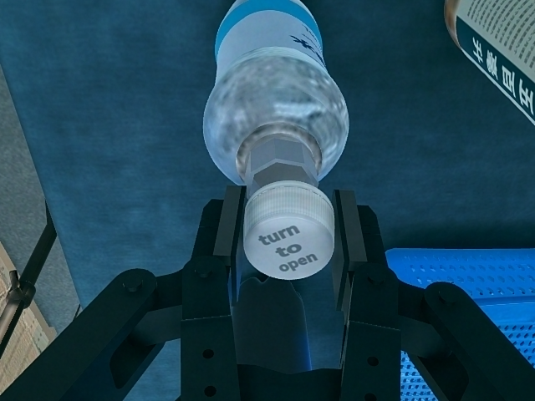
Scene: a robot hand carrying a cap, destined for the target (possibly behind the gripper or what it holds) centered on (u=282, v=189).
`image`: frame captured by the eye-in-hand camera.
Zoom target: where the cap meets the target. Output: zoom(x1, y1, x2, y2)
zoom(220, 130, 360, 270)
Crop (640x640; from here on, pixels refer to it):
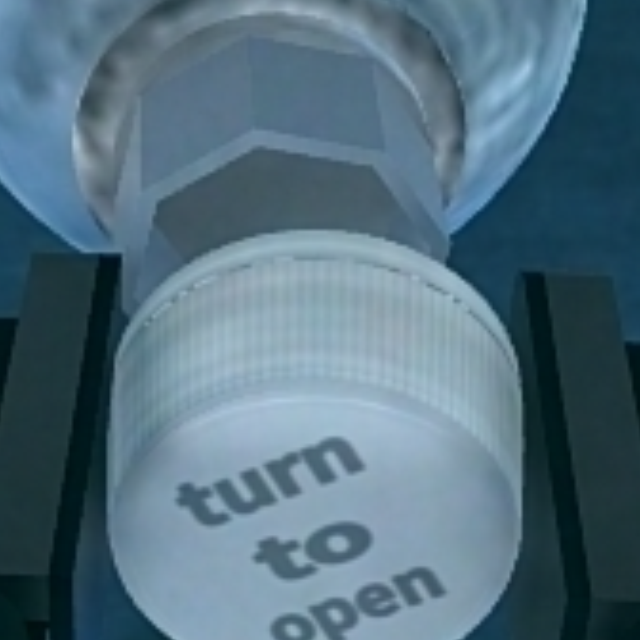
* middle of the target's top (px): (283, 270)
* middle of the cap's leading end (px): (315, 396)
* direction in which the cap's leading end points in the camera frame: [0.04, -0.60, 0.80]

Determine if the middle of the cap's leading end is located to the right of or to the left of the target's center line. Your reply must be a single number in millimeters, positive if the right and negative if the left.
1.4

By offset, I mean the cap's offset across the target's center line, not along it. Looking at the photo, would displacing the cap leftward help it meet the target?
Yes

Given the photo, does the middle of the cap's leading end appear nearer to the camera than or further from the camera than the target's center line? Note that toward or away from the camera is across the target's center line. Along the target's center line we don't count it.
further

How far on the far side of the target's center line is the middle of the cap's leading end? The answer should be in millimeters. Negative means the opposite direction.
8.5

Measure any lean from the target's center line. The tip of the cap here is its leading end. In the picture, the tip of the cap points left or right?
right
